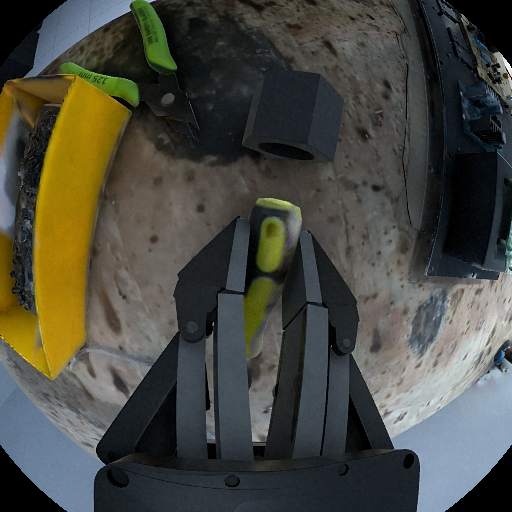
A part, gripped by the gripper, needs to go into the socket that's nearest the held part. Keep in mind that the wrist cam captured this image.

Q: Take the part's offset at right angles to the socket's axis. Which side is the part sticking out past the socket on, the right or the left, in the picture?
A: right
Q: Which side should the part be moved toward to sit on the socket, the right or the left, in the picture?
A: left
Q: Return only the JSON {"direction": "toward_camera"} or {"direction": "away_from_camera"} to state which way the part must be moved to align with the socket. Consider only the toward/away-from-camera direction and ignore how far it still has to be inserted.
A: {"direction": "toward_camera"}
